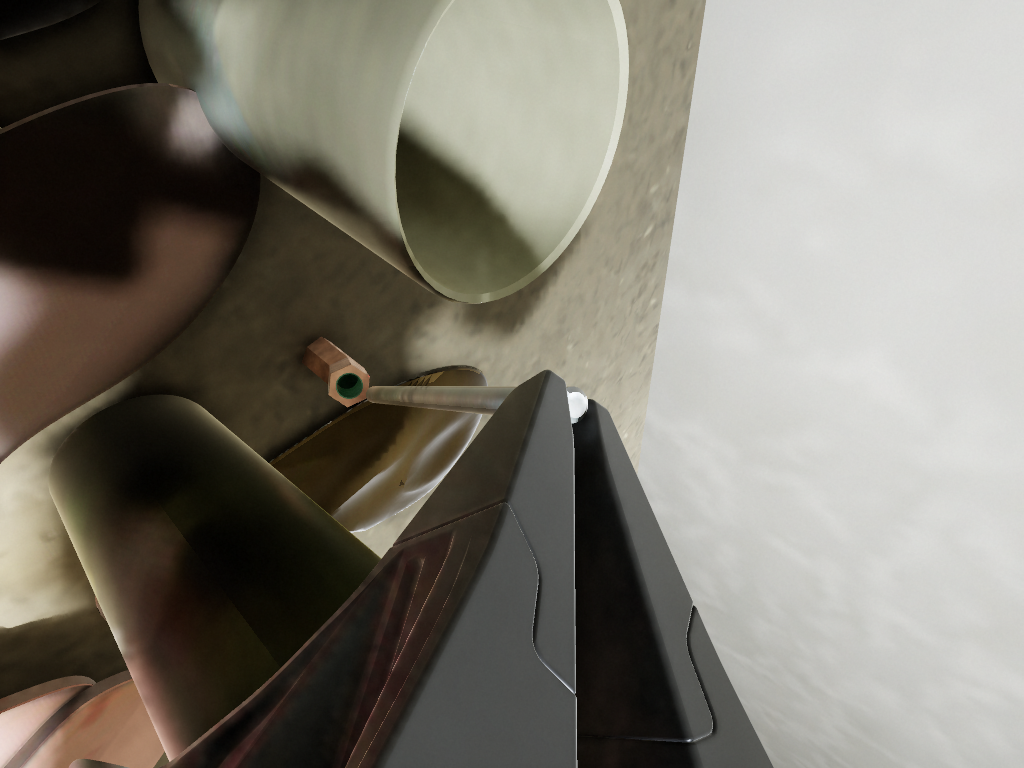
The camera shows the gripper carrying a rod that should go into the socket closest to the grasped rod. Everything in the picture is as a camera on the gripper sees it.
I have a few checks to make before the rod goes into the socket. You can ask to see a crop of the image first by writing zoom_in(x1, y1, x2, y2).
zoom_in(330, 330, 460, 460)
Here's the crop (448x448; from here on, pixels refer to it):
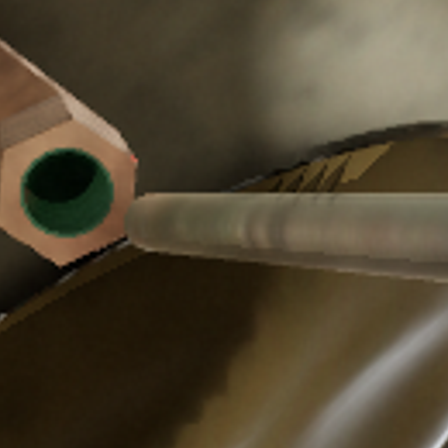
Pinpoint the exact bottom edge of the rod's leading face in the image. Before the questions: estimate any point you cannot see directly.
(151, 250)
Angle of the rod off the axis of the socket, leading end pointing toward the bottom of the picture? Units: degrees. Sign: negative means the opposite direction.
7
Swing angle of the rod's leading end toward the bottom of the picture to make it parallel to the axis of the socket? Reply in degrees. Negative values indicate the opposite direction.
-7
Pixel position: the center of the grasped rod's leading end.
(150, 222)
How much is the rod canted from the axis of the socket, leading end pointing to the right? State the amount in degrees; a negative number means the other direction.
-9
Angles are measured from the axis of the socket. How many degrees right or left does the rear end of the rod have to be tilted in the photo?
9° left.
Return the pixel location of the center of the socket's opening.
(66, 192)
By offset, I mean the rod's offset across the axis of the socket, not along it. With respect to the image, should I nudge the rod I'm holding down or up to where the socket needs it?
up
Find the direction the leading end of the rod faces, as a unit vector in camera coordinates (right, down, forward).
[-0.45, 0.00, 0.89]
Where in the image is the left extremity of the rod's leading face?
(121, 223)
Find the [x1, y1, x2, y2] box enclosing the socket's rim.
[24, 152, 109, 233]
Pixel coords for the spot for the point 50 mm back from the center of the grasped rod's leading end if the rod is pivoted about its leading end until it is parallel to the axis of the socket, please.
(198, 304)
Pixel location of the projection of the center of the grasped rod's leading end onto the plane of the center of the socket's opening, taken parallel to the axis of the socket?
(148, 220)
